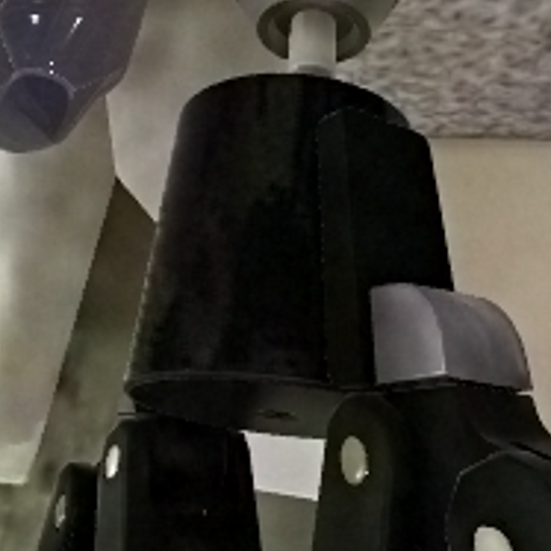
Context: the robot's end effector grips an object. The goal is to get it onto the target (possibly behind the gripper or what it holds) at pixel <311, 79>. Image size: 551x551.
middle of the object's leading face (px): [294, 138]
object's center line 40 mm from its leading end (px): [281, 358]
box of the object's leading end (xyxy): [178, 72, 413, 188]
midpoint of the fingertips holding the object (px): [280, 160]
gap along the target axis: 17.1 mm
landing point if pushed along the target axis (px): [298, 72]
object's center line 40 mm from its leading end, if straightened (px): [281, 358]
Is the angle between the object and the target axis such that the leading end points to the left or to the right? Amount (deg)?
0°
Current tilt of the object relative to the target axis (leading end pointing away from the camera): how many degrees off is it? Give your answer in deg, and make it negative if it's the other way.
0
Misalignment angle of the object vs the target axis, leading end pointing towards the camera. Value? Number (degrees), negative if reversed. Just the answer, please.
0
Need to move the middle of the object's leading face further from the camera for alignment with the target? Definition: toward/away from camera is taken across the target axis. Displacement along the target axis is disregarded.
yes
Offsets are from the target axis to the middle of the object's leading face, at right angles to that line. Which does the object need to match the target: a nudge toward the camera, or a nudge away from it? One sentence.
It needs a nudge away from the camera.
